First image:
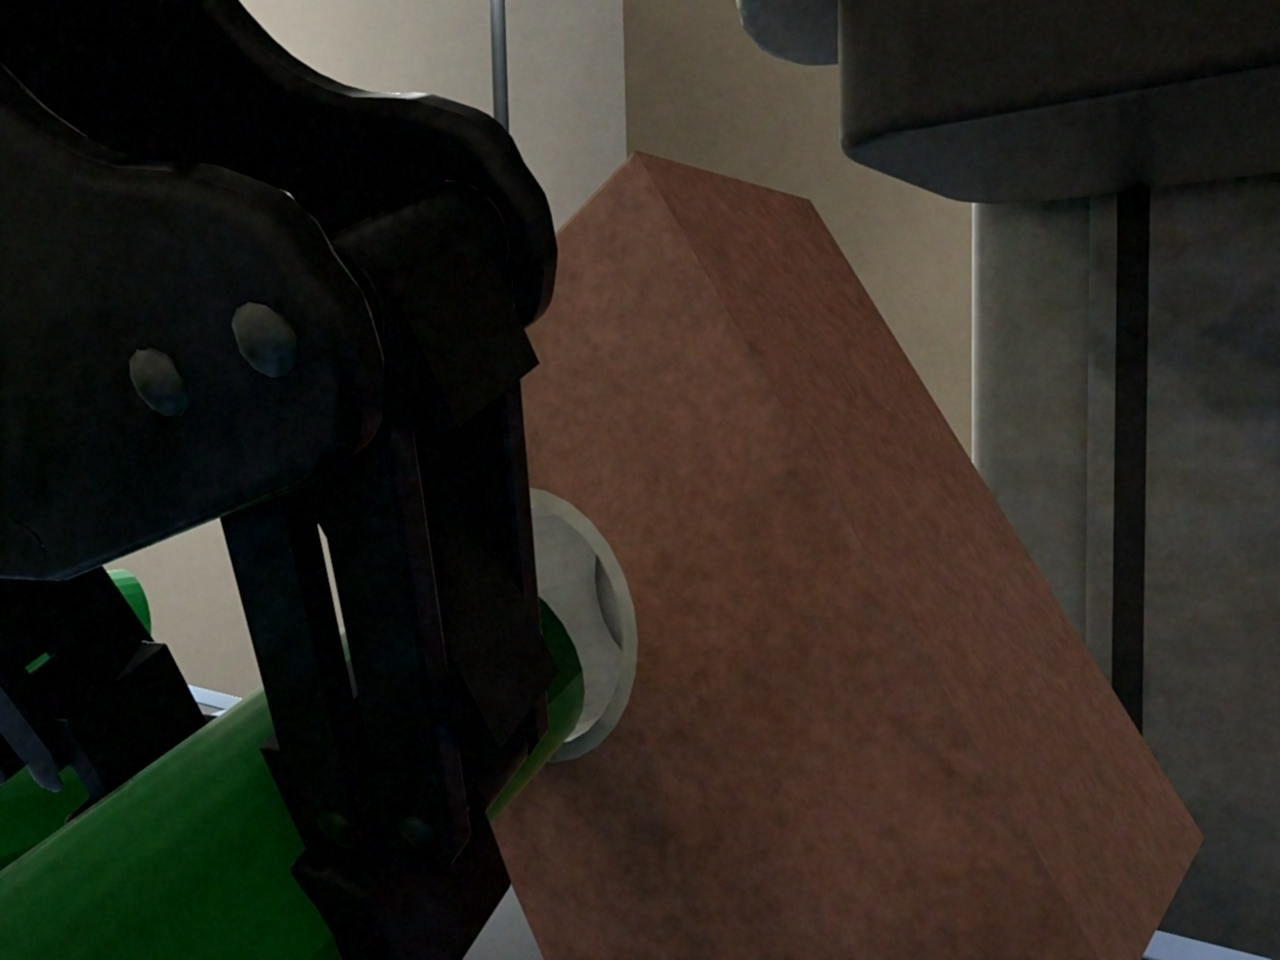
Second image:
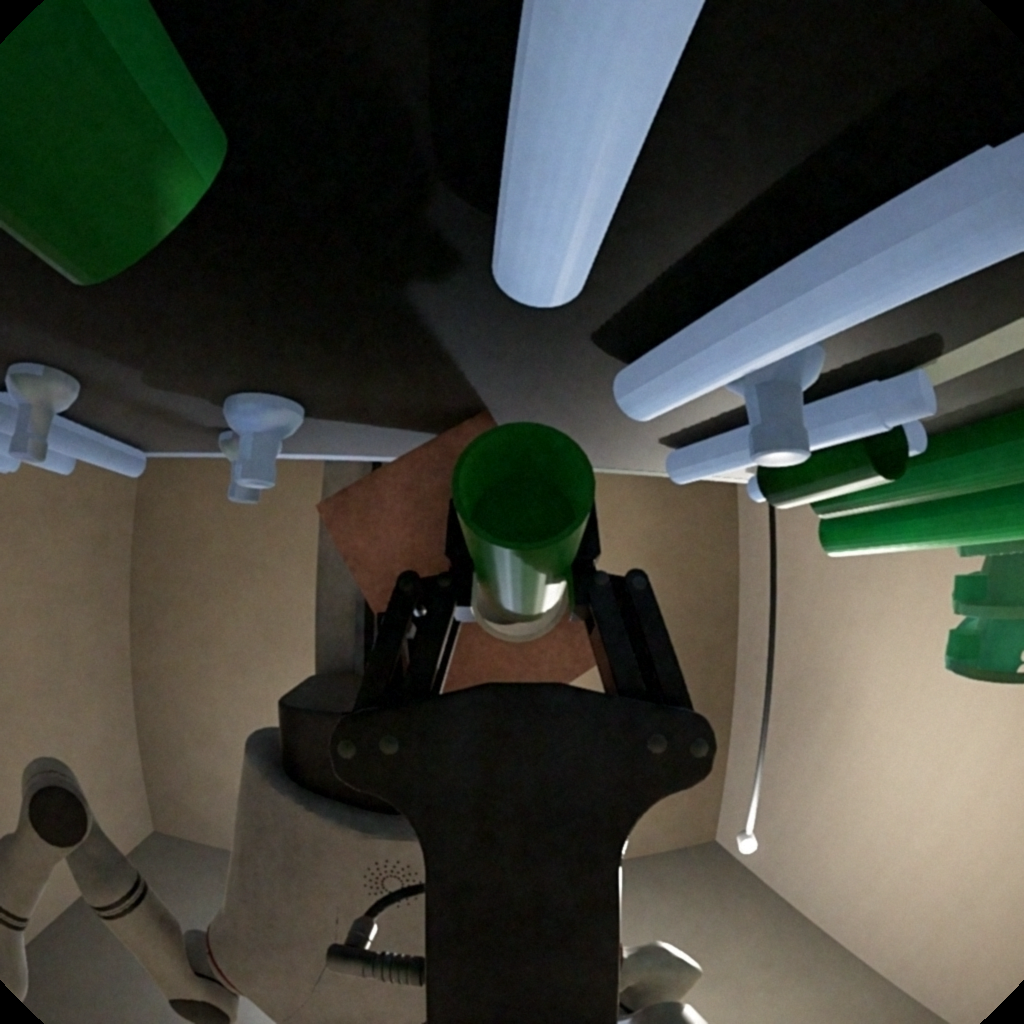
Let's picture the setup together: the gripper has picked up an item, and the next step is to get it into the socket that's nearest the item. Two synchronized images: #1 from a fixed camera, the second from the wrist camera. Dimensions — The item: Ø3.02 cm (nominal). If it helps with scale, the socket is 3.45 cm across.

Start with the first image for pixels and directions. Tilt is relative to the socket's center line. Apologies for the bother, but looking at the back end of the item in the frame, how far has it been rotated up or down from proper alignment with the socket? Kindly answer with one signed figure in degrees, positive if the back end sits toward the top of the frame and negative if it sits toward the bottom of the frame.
-18.6°

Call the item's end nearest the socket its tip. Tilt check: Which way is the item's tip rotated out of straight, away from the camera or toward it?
The tip is rotated 4.5° away from the camera.

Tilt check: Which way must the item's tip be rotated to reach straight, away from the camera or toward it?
The tip must be rotated 4.5° toward the camera.
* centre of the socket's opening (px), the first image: (527, 624)
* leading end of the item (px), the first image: (487, 661)
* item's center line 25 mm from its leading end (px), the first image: (369, 767)
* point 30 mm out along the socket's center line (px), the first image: (356, 670)
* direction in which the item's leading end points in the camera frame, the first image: [0.43, -0.36, 0.83]
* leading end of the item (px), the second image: (522, 581)
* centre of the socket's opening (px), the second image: (519, 590)
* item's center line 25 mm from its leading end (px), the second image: (522, 560)
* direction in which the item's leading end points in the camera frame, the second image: [0.02, 0.40, 0.92]
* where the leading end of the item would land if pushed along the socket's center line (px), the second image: (518, 581)
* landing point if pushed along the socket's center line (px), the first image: (529, 648)

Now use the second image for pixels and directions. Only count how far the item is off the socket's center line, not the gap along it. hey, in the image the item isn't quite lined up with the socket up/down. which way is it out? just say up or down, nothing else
up
